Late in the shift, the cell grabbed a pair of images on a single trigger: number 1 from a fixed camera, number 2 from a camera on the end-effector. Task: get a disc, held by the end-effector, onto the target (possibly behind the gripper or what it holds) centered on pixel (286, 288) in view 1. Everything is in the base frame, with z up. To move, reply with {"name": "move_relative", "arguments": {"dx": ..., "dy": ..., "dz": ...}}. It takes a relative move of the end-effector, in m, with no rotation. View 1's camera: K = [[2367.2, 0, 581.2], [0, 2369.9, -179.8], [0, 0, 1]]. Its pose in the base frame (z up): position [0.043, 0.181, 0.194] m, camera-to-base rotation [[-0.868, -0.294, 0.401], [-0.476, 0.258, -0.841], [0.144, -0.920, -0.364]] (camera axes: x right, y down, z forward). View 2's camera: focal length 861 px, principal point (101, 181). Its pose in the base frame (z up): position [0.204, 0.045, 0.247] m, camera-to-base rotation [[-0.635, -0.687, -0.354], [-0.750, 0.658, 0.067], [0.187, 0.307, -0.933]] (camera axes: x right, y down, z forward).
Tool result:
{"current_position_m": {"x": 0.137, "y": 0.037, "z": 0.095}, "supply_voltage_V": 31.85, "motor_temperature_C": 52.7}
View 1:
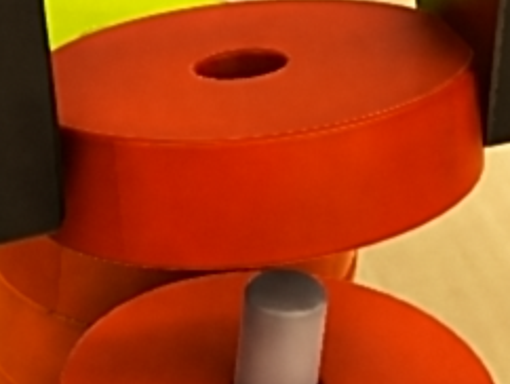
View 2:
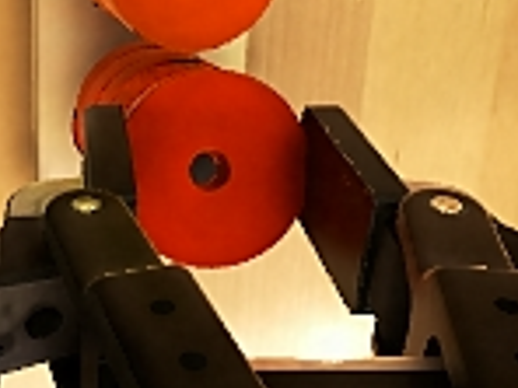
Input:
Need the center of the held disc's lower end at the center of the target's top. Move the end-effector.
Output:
{"name": "move_relative", "arguments": {"dx": -0.004, "dy": 0.000, "dz": -0.008}}

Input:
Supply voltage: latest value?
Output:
31.85 V

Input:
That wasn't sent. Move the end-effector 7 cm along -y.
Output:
{"name": "move_relative", "arguments": {"dx": 0.000, "dy": -0.070, "dz": 0.000}}
